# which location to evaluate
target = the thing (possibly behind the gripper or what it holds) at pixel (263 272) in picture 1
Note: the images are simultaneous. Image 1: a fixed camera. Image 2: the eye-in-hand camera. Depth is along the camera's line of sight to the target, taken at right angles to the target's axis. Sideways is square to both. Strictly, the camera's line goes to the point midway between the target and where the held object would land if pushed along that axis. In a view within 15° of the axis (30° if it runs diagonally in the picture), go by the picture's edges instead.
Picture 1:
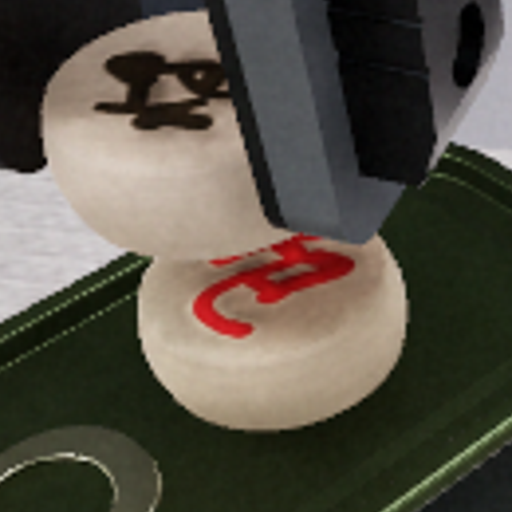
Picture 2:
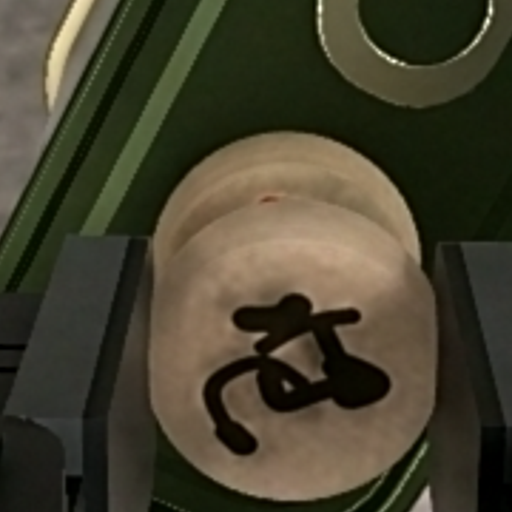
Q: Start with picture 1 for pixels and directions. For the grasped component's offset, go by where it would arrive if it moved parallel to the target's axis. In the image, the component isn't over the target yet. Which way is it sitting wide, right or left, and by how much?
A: Left, 1.5 mm

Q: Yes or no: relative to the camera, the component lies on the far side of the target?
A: No

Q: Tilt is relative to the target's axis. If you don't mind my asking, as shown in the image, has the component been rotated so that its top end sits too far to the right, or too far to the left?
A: Its top end sits 1.7° too far to the right.

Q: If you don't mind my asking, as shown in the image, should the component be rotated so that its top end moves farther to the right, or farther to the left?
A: Its top end should move 1.7° farther to the left.
